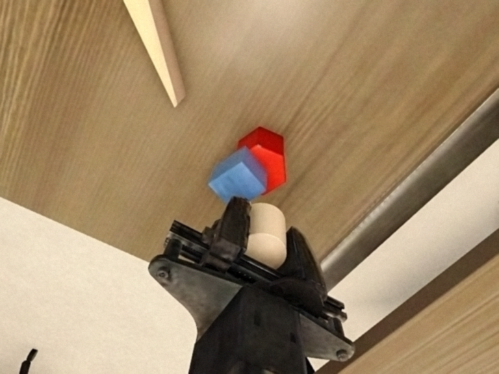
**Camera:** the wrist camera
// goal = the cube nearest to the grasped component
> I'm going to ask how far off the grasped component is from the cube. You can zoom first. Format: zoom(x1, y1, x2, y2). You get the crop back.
zoom(140, 90, 350, 300)
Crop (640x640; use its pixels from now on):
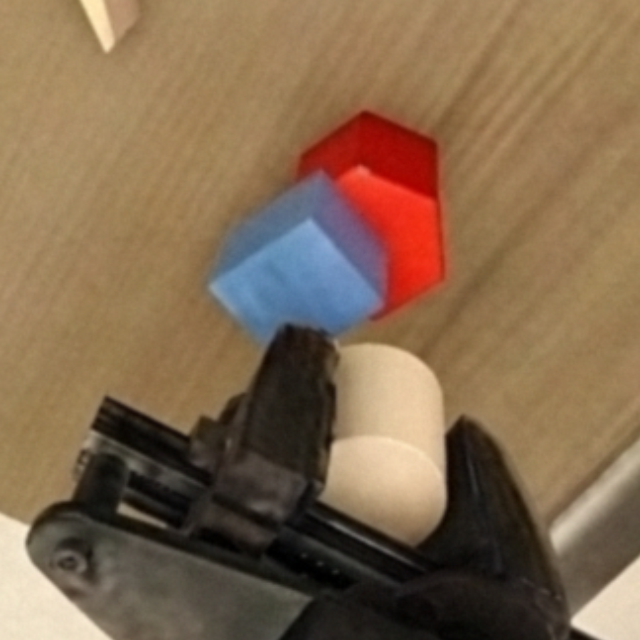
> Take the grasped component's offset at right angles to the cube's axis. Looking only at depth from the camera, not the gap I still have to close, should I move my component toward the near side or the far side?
Toward the near side.
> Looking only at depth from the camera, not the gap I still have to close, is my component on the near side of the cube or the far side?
It's on the far side.
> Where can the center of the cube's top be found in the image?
(295, 297)
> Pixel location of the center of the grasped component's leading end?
(369, 402)
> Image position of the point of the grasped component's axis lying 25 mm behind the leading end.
(363, 485)
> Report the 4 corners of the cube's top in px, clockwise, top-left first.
(204, 287), (311, 215), (387, 307), (282, 372)
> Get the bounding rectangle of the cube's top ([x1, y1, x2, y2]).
[204, 215, 387, 372]
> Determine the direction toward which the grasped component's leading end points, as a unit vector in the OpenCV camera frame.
[0.07, -0.51, 0.86]
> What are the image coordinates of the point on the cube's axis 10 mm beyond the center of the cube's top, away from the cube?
(291, 320)
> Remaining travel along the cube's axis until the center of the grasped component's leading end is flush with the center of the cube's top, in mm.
28.5 mm
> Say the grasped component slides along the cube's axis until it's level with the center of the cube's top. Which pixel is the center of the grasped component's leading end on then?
(374, 329)
